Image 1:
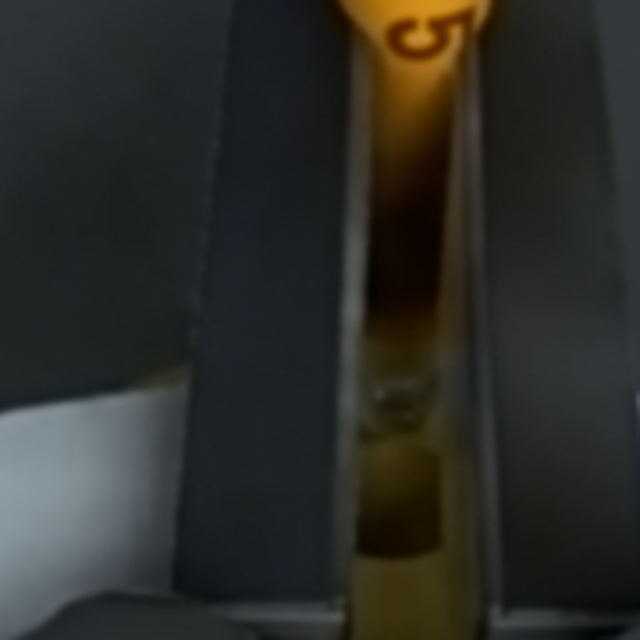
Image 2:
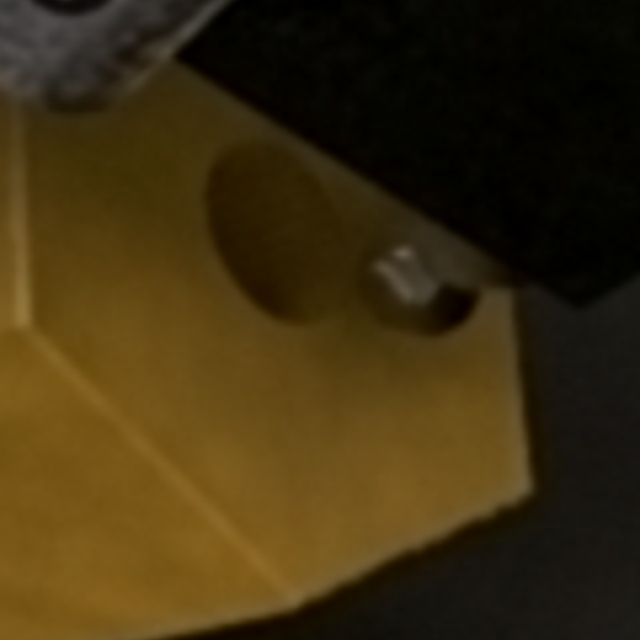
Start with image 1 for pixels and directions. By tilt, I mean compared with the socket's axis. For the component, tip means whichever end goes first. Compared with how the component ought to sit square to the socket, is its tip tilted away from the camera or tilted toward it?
Away from the camera

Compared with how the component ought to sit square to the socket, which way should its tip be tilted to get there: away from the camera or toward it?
Toward it

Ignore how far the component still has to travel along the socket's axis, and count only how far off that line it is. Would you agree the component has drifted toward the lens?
No

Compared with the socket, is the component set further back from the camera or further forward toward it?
Further back
